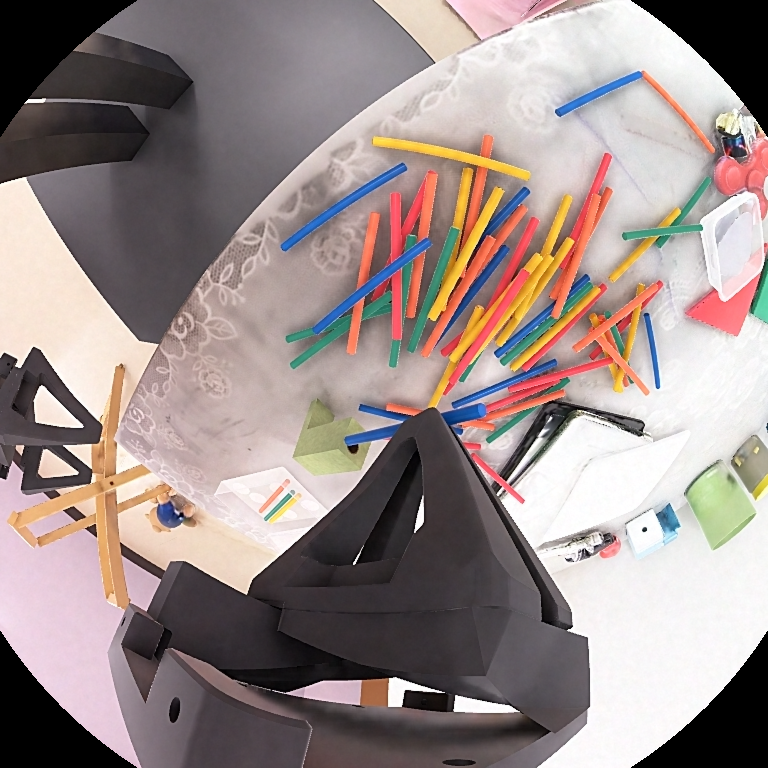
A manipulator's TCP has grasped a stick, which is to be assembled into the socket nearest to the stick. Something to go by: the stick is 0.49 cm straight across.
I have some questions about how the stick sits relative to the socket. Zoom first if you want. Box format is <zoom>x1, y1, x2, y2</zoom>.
<zoom>310, 390, 410, 490</zoom>
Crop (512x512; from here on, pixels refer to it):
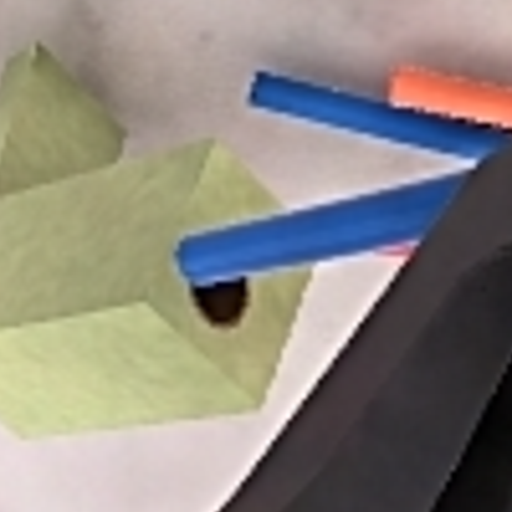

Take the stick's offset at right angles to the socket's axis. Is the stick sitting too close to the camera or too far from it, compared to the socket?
Too close

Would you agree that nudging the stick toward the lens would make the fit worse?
Yes

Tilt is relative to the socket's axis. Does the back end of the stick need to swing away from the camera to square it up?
Yes

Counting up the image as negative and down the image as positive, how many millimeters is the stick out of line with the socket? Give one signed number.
-3 mm
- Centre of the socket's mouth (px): (219, 286)
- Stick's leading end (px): (194, 259)
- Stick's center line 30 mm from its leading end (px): (404, 214)
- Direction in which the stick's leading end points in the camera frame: [-0.64, 0.26, 0.72]

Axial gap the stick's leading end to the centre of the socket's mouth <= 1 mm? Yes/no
No
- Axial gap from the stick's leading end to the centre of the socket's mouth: 3 mm
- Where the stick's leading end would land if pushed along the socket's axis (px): (170, 264)
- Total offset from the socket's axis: 7 mm
